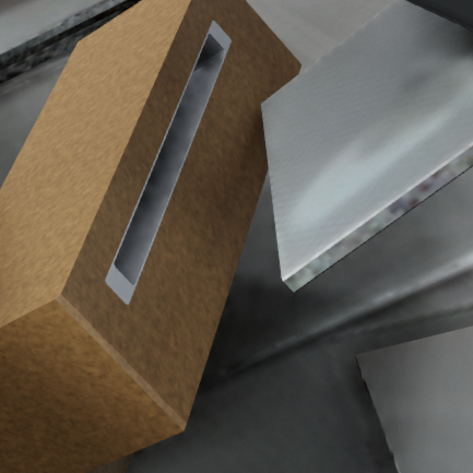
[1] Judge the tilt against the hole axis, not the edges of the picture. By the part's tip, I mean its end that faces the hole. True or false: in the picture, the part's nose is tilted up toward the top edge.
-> False
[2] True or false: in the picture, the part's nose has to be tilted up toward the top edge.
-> True
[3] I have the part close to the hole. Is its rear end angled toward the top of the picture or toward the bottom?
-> Top
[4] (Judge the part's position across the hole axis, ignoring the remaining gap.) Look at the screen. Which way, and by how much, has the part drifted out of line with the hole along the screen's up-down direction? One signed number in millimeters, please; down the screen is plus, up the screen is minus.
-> +13 mm
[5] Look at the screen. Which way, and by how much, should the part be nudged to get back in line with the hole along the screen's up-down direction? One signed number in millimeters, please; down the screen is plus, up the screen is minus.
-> -13 mm
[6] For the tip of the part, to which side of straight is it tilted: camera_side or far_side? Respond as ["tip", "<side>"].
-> ["tip", "camera_side"]
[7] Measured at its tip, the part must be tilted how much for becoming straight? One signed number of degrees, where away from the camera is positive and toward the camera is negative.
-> +15°
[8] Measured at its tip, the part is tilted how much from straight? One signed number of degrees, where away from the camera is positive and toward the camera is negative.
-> -15°
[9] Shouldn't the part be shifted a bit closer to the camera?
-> Yes
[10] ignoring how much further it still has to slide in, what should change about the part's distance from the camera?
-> make it closer
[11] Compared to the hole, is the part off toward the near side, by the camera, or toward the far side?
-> Toward the far side, 4 mm.
